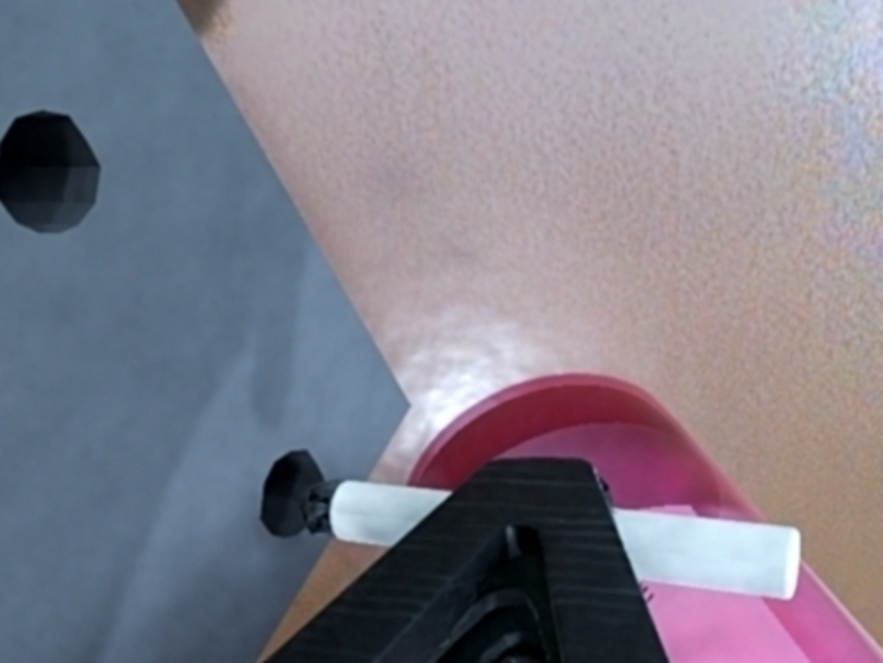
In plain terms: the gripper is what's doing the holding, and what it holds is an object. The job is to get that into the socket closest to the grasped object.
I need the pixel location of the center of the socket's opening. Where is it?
[292, 496]
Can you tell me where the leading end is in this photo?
[301, 503]
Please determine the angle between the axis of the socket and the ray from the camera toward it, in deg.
50
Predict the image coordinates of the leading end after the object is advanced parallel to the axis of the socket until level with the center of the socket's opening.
[264, 494]
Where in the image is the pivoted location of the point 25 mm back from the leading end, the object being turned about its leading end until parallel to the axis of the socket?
[488, 551]
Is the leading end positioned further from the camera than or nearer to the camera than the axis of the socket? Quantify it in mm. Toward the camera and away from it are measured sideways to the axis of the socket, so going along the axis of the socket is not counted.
5 mm nearer
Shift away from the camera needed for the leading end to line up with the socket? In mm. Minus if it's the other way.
5
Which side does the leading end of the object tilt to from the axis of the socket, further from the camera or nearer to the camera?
nearer
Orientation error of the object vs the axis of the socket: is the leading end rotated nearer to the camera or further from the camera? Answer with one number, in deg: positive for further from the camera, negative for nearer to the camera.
-10
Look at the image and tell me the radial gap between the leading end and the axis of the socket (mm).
5
